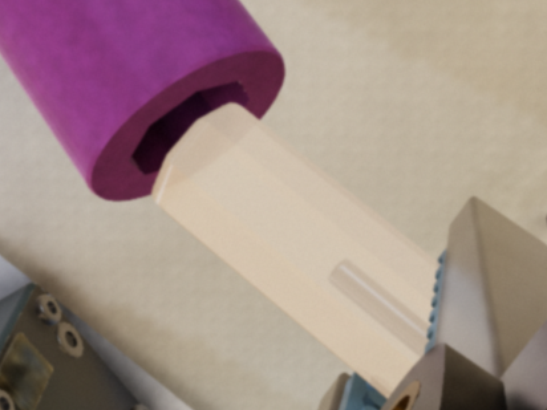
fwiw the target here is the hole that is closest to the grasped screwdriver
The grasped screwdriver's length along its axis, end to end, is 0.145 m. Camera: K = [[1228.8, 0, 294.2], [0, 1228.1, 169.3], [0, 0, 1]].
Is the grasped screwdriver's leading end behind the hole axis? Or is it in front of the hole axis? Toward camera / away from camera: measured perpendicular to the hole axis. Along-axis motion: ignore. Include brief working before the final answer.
Leading end at [192, 151], hole at [190, 128]
Gap along the axis ≈ 6.6 mm
Pushed straight in, it lands at [161, 108]
Its miss has a component of 33.0 px toward the viewer
Scale that way ≈ 3.2 px/mm
Offset = 33.0 / 3.2 = 10.3 mm
So: In front

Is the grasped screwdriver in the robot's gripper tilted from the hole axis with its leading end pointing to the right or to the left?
Left
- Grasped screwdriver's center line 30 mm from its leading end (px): [391, 314]
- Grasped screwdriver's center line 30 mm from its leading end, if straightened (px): [340, 359]
